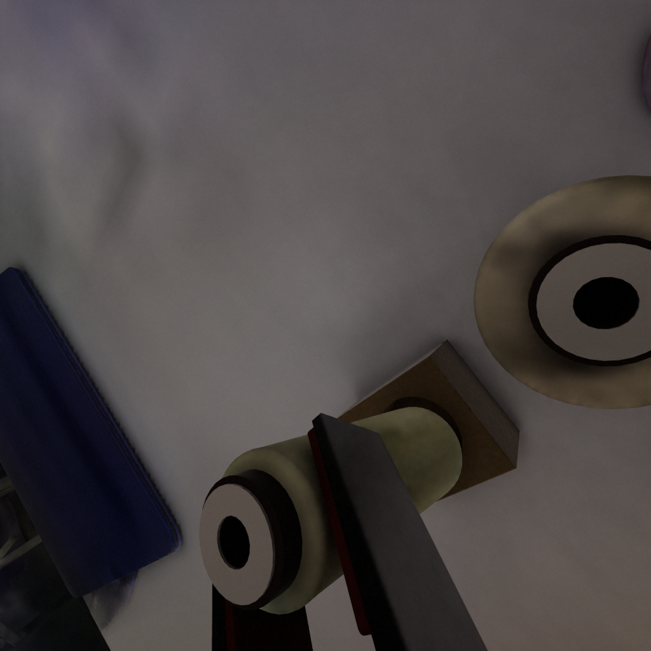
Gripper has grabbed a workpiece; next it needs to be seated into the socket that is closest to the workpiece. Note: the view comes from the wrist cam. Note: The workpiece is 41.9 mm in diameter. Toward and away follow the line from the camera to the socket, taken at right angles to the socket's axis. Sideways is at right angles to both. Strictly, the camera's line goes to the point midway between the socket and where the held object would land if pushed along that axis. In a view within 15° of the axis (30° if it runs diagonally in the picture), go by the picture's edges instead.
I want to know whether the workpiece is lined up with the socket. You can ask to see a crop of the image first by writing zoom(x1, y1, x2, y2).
zoom(170, 271, 550, 651)
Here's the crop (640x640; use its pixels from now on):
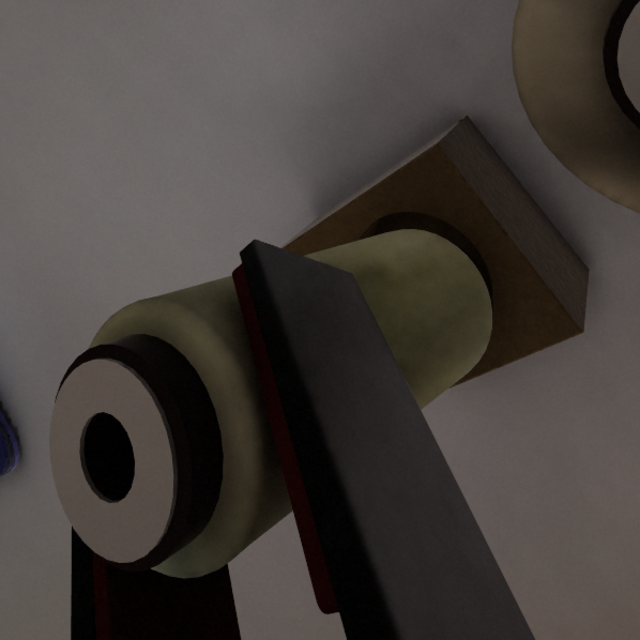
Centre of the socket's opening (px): (418, 279)
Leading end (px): (424, 300)
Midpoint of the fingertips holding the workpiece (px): (212, 342)
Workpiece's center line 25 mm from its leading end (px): (391, 316)
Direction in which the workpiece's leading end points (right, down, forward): [0.57, 0.12, 0.81]
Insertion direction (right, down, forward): [0.50, -0.16, 0.85]
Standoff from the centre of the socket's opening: 13 mm
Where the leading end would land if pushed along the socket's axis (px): (436, 280)

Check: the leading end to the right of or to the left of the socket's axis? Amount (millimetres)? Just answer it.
5 mm right

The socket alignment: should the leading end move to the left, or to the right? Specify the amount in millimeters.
5 mm left

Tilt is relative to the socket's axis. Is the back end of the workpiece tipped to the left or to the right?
left

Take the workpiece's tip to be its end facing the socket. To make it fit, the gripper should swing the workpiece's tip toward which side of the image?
Left

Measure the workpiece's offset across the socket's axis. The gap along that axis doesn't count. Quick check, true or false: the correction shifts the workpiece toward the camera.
False

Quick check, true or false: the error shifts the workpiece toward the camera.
True

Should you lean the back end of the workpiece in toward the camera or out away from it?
away

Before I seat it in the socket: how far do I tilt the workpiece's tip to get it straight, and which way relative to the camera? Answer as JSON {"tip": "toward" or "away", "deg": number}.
{"tip": "toward", "deg": 12}
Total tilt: 17°
